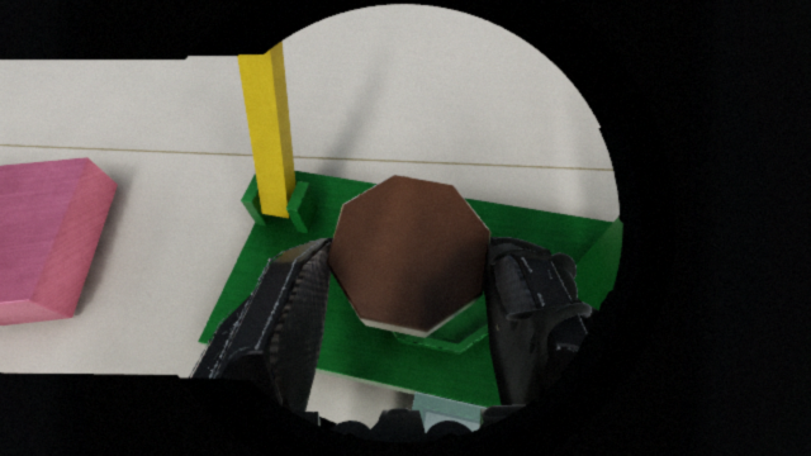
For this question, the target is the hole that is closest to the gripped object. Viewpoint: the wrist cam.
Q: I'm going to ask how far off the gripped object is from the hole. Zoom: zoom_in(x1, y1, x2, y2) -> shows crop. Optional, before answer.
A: zoom_in(250, 80, 550, 380)
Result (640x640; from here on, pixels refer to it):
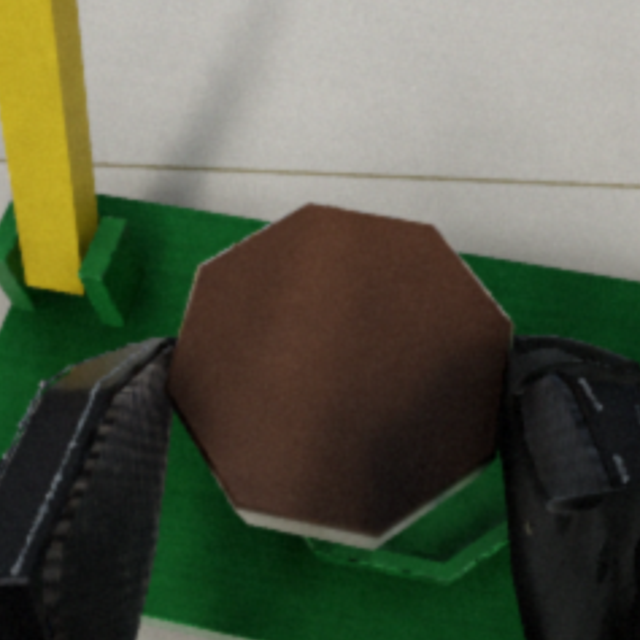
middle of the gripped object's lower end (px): (340, 391)
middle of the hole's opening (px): (407, 419)
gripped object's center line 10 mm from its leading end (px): (340, 372)
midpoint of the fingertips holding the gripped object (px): (340, 349)
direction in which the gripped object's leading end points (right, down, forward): [0.01, 0.35, 0.94]
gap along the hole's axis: 25 mm
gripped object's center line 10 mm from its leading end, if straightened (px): (340, 361)
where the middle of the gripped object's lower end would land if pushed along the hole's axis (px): (341, 451)

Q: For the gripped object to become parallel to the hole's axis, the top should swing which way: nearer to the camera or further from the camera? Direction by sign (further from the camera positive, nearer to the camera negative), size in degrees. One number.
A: 9.9

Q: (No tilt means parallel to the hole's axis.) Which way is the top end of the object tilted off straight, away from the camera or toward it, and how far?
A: Toward the camera, 9.9 degrees

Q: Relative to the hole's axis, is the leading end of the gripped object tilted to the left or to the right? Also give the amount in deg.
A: 1.5° left

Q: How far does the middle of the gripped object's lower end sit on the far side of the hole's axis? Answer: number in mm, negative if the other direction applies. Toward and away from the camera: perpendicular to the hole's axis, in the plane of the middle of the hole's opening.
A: -7

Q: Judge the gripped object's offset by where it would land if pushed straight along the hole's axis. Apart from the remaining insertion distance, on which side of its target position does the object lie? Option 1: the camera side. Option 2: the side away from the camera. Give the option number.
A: 1
